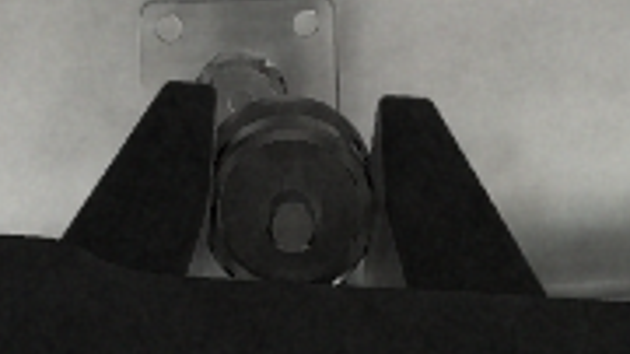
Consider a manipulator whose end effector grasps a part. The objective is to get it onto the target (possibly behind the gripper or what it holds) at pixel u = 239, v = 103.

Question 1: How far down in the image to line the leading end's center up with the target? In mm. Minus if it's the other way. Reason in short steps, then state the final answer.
Leading end at [285, 182], target at [239, 103]
Gap along the axis ≈ 5.3 mm
Pushed straight on, it lands at [284, 177]
Its miss has a component of 74.1 px down in the image
Scale that way ≈ 11.93 px/mm
Offset = 74.1 / 11.93 = 6.2 mm
So: -6.2
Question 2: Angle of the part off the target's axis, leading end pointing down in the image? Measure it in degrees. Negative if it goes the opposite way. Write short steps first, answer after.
Leading end at [285, 182]
20 mm back along its center line: [291, 222]
If it were straight, that would be at [289, 205]
The difference has a component of 17.0 px down in the image
At about 13.69 px/mm, that's 17.0 / 13.69 = 1.2 mm
Its rear end leans asin(1.2 / 20) = 3° that way, so its leading end points up in the image
So: -3
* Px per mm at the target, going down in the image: 11.9
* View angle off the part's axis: 9°
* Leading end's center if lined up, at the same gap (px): [239, 106]
